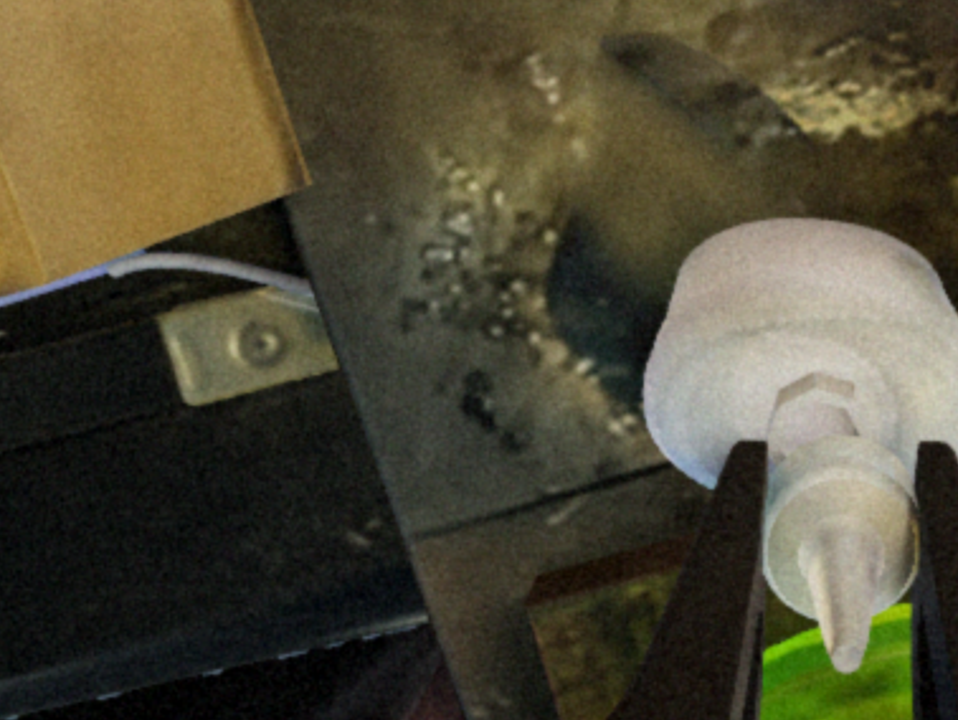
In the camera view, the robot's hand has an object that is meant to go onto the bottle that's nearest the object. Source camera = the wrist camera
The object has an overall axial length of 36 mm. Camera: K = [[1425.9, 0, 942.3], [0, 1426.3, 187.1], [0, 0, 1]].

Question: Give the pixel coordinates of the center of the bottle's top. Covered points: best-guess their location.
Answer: [820, 440]

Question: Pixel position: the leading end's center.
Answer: [840, 510]

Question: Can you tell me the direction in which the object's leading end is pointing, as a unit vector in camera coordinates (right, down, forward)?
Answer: [-0.09, -0.12, 0.99]

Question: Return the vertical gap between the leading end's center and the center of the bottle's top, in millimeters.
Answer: 15.1 mm

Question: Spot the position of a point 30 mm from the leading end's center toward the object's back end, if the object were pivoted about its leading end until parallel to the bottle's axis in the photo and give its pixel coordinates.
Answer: [850, 635]

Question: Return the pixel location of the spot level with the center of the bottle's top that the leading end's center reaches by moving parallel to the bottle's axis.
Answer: [836, 464]

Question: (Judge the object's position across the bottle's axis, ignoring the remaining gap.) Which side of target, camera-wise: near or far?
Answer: Far.

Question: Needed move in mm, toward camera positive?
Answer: 3.0 mm
